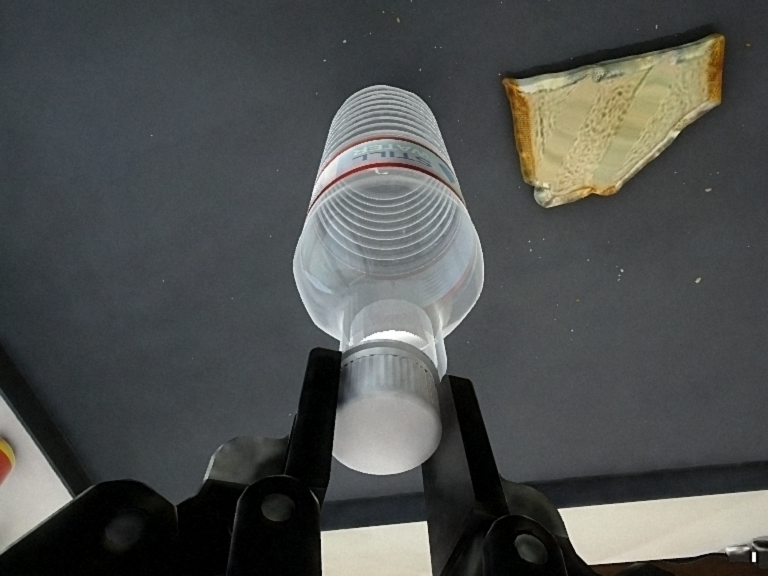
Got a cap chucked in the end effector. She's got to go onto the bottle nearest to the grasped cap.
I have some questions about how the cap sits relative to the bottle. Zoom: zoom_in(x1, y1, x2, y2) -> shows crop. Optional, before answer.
zoom_in(270, 270, 470, 470)
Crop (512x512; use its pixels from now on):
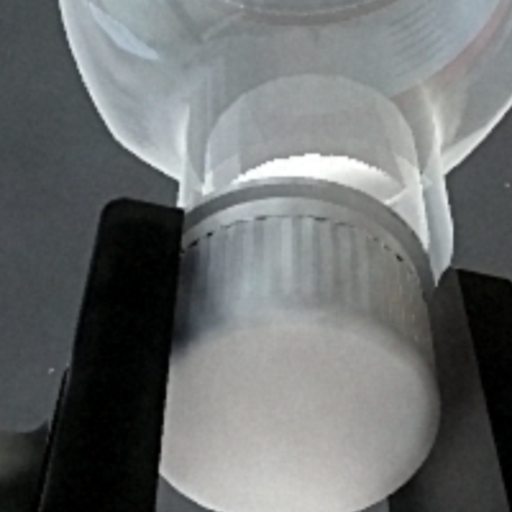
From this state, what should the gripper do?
Move the cap 3 mm to the right. Then guide it straight on.
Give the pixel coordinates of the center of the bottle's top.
[314, 247]
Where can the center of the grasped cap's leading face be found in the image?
[286, 292]
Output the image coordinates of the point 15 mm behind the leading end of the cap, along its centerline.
[287, 413]
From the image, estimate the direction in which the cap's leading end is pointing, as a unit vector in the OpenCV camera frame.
[-0.01, -0.51, 0.86]
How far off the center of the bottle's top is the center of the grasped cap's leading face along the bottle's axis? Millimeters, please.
6 mm
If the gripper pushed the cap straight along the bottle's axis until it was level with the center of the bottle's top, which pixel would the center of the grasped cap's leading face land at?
[286, 248]
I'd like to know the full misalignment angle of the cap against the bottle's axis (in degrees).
2°
